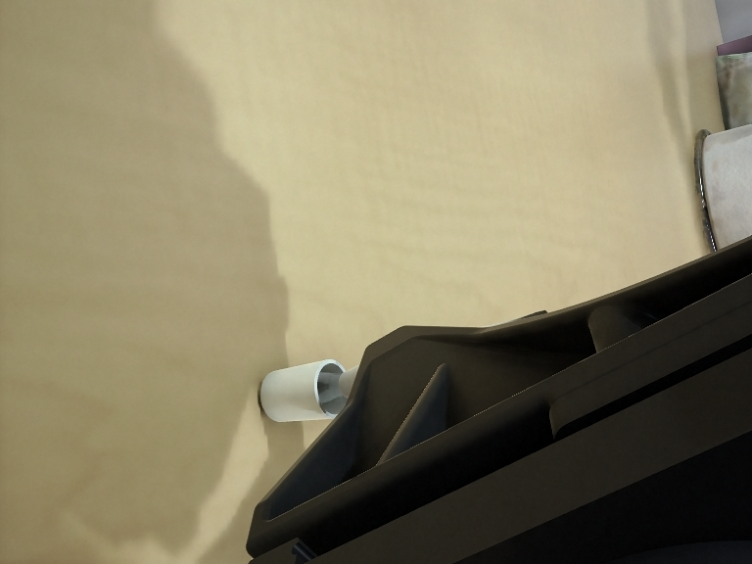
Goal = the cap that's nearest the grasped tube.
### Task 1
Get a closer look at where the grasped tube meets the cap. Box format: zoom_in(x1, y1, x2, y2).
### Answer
zoom_in(270, 350, 380, 460)
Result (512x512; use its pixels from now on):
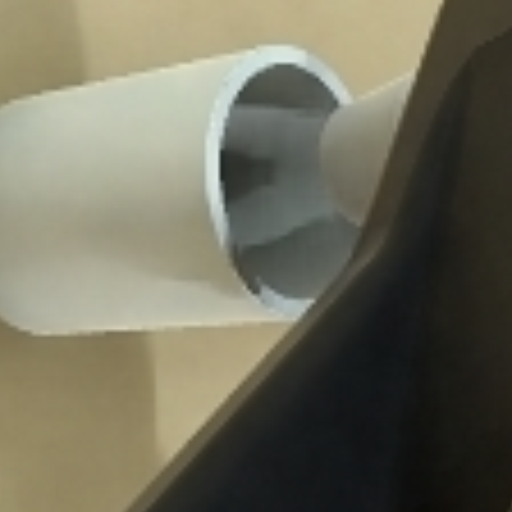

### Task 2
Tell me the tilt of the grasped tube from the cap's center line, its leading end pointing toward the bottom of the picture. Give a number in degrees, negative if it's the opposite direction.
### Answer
2

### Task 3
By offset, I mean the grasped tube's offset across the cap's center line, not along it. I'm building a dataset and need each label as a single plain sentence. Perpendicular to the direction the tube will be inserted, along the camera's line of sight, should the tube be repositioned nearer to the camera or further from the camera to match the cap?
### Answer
It should be repositioned nearer to the camera.

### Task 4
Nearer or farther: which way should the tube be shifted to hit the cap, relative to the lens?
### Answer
Nearer

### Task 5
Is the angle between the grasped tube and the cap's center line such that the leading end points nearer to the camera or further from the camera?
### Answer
further

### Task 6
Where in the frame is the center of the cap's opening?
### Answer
[294, 181]

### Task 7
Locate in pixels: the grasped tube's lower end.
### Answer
[354, 165]

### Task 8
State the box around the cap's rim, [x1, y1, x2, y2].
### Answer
[220, 65, 364, 299]

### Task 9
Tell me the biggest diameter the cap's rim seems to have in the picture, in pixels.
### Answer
235 px

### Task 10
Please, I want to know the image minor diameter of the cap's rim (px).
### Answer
141 px

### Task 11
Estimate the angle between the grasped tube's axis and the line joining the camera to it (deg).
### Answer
49 degrees

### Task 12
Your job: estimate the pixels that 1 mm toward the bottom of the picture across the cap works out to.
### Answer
18.3

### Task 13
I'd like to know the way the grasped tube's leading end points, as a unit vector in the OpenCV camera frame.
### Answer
[-0.76, 0.21, 0.61]

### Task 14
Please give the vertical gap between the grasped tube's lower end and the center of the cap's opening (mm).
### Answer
3.0 mm

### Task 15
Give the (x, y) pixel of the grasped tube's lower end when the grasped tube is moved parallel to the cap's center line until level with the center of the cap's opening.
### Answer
[309, 171]
